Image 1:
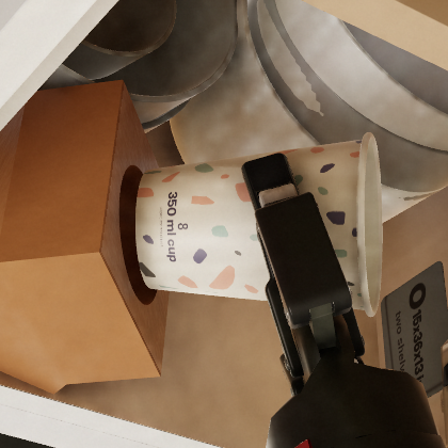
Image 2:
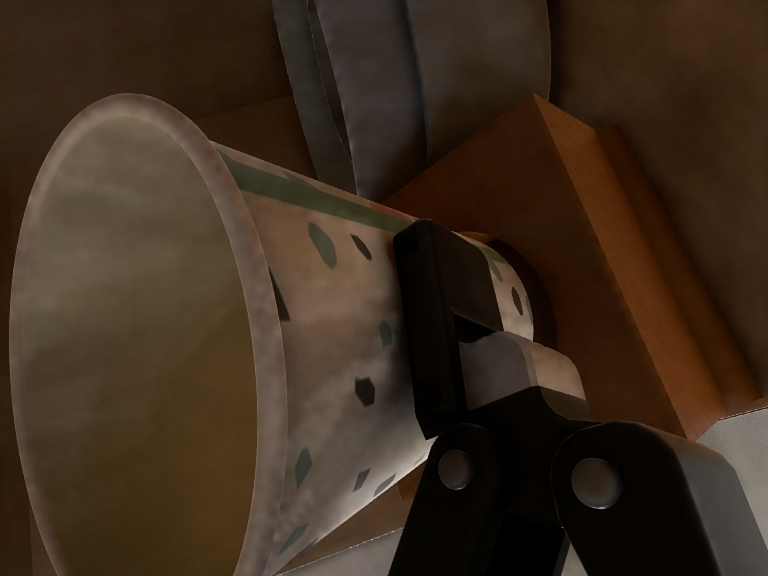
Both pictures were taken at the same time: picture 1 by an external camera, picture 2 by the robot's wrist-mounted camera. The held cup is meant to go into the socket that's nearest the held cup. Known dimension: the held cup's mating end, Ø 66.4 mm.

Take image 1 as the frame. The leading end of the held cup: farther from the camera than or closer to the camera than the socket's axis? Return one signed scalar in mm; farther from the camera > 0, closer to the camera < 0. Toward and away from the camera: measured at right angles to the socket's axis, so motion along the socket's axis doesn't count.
+2.6
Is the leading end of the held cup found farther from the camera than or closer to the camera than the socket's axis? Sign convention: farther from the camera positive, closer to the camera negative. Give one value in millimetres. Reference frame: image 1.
+2.6
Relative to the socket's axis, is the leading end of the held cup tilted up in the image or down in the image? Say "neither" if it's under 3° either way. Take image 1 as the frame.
up
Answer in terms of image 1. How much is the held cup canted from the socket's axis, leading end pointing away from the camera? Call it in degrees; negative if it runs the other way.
-1
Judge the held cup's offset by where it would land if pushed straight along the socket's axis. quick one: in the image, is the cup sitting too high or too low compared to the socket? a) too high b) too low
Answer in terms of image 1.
a
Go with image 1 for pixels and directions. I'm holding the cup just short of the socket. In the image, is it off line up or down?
up
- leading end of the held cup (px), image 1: [150, 229]
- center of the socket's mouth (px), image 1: [140, 235]
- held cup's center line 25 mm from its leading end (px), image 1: [199, 228]
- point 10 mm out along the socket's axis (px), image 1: [159, 233]
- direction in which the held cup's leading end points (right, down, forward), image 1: [-0.98, 0.01, 0.20]
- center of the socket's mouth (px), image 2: [458, 335]
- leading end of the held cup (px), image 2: [448, 325]
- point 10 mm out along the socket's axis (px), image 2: [441, 337]
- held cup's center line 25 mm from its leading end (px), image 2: [404, 331]
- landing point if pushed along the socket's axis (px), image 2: [456, 325]
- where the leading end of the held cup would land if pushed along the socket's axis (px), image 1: [141, 230]
